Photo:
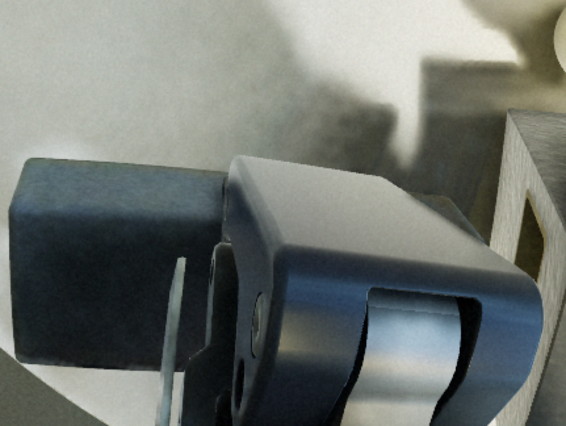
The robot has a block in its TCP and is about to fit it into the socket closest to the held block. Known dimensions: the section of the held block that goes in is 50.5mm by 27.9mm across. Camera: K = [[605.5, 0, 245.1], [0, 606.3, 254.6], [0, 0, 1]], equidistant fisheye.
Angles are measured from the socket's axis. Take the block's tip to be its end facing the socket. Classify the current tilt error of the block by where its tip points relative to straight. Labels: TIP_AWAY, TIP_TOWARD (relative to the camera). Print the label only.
TIP_AWAY
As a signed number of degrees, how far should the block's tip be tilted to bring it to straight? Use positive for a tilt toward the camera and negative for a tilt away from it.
+27°
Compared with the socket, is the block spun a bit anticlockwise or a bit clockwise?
clockwise
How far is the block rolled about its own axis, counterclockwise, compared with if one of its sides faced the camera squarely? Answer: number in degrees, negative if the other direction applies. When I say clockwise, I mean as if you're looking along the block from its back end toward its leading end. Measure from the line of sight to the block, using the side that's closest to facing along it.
-36
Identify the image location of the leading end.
(442, 286)
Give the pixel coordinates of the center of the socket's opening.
(520, 294)
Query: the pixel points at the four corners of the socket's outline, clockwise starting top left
(526, 194), (545, 243), (508, 393), (500, 332)
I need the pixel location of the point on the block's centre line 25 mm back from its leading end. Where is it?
(370, 282)
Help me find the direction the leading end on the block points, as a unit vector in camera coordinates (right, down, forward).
[0.97, 0.06, 0.23]
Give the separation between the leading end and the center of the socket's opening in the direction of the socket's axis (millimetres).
25.4
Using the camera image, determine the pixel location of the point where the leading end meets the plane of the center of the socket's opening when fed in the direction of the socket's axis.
(520, 292)
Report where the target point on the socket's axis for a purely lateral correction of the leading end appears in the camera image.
(441, 288)
